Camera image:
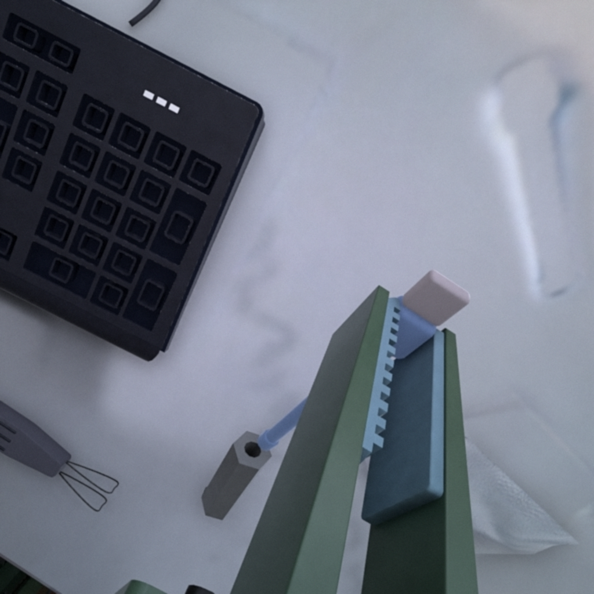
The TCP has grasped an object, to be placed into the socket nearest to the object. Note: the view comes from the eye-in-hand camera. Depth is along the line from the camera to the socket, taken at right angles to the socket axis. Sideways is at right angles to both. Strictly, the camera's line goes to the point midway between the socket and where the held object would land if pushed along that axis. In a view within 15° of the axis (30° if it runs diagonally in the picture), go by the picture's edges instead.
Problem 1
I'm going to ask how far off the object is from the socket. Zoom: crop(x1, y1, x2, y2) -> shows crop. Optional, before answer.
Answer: crop(200, 380, 320, 500)
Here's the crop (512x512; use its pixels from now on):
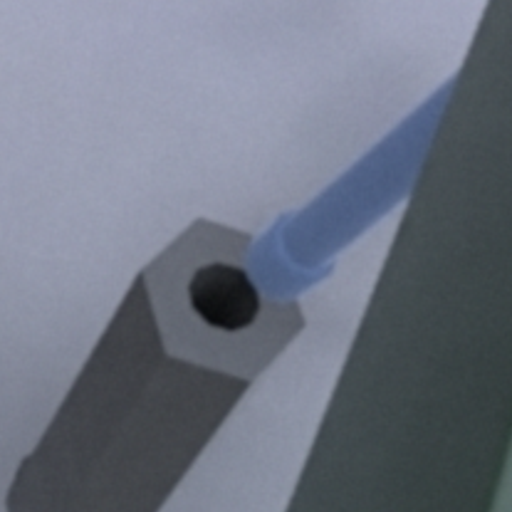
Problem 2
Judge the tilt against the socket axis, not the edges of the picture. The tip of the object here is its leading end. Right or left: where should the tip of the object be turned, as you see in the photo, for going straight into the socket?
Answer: right
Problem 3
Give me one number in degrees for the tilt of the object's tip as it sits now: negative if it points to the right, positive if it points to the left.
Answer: +7°
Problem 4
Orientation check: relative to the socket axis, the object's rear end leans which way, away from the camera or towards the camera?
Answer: towards
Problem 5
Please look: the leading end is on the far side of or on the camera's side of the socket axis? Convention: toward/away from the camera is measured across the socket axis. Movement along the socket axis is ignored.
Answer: camera's side
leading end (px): [275, 269]
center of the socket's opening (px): [224, 296]
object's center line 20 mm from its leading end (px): [359, 198]
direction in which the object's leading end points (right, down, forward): [-0.44, 0.57, 0.69]
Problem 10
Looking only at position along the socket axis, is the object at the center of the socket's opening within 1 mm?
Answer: no
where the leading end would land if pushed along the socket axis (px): [223, 345]
